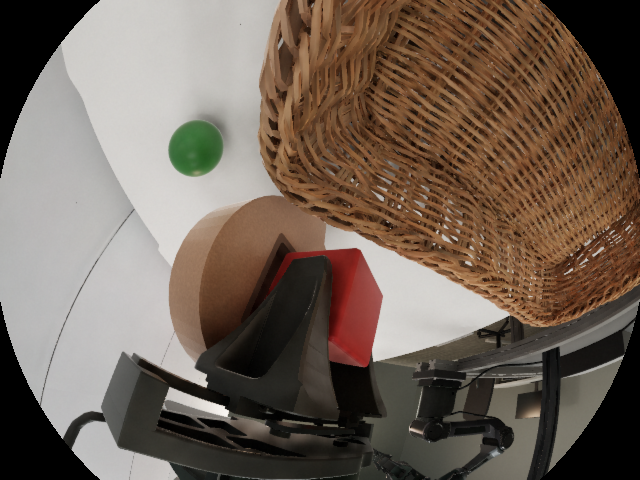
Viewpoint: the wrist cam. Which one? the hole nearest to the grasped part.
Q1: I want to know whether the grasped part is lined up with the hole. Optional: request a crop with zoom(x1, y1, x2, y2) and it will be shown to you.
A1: zoom(180, 210, 400, 430)
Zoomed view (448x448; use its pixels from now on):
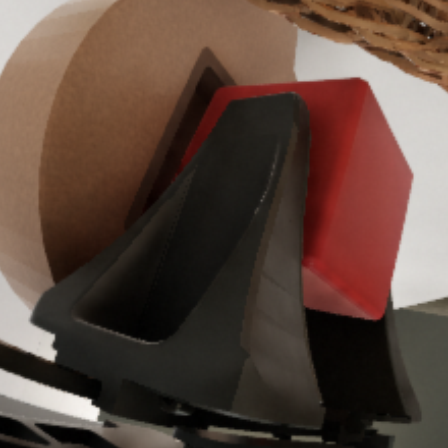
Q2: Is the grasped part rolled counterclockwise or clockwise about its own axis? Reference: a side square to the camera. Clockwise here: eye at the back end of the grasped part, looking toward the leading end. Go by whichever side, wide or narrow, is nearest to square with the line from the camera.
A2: clockwise
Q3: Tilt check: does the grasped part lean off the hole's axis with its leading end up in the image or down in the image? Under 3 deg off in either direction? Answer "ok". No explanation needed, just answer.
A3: ok
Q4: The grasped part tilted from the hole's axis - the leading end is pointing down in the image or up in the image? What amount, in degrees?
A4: down, 1 deg
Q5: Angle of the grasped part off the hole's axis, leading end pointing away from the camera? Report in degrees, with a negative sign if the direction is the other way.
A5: 5
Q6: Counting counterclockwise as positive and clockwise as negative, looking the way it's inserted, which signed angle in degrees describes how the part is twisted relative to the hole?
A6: -4°
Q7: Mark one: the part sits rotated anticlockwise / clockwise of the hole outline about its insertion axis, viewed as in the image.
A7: clockwise
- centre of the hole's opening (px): (220, 179)
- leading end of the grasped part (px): (228, 195)
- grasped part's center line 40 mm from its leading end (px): (345, 204)
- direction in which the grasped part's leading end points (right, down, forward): [-0.84, 0.09, 0.53]
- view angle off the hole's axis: 54 deg
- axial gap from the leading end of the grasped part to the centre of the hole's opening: 0.39 cm
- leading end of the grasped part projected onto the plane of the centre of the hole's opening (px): (218, 194)
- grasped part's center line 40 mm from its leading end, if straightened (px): (350, 208)
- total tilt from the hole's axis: 5 deg
